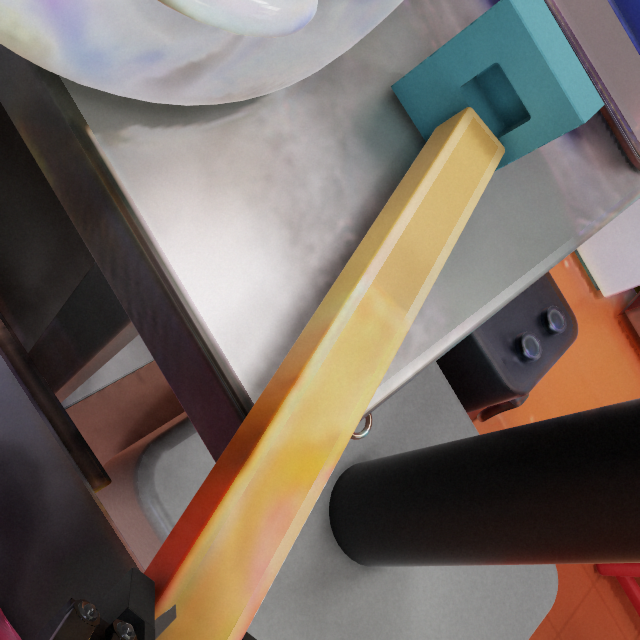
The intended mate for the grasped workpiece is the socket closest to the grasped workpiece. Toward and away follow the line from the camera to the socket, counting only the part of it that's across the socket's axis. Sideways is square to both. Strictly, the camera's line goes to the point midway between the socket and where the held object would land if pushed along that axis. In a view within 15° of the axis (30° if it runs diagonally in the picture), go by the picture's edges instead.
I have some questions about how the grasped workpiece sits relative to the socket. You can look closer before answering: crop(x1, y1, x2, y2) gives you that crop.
crop(280, 0, 600, 320)
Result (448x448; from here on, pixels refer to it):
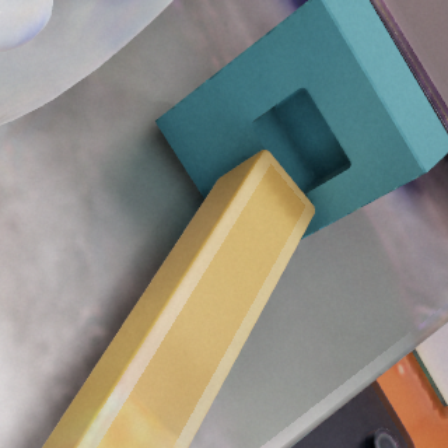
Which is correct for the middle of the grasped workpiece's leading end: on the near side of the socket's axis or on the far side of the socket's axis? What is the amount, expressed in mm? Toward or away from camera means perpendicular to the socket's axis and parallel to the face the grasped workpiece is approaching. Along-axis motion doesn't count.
16.6 mm to the far side
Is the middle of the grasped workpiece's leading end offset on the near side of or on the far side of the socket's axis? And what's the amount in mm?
16.6 mm to the far side
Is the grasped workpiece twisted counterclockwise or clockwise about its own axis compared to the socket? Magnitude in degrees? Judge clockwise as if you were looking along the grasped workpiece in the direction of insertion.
0°
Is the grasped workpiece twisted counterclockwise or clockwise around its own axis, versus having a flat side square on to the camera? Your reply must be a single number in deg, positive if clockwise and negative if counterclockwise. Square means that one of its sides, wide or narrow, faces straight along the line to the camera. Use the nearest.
+24
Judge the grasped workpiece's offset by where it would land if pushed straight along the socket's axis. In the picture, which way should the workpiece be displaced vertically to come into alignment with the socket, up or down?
Up
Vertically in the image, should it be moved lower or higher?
Higher
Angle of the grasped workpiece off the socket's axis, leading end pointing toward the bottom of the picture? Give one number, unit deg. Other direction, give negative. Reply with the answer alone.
-13
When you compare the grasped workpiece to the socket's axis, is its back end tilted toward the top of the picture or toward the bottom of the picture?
Down
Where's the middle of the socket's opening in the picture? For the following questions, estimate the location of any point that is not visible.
(300, 144)
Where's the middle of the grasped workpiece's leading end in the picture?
(267, 192)
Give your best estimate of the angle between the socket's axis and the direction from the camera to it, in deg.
33
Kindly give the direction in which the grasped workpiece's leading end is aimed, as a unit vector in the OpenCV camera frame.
[0.45, -0.70, 0.55]
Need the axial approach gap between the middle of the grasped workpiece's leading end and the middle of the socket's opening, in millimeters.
3.2
